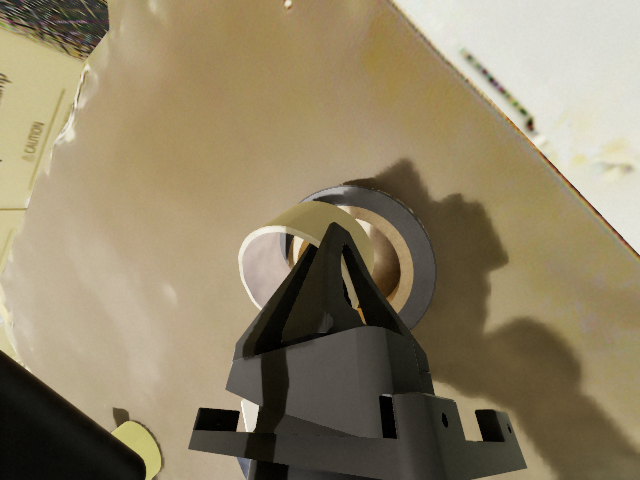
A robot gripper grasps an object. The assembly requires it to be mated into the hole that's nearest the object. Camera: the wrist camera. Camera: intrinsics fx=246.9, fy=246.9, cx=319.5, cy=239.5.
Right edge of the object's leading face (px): (374, 259)
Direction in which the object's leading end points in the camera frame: [0.41, -0.43, 0.80]
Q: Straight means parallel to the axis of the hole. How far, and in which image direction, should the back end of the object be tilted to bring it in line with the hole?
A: 5° to the right
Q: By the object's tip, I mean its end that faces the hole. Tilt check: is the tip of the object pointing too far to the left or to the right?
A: right
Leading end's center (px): (321, 252)
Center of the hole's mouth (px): (345, 270)
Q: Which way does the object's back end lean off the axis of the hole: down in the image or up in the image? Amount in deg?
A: Down, 17°
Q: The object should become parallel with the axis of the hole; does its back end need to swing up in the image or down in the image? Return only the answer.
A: Up
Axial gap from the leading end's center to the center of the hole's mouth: 14.2 mm
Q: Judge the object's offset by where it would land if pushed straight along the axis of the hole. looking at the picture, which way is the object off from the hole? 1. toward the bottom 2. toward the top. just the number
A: 2
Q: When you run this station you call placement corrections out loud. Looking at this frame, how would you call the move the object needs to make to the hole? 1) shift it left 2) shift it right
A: 2
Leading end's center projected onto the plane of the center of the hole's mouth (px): (327, 248)
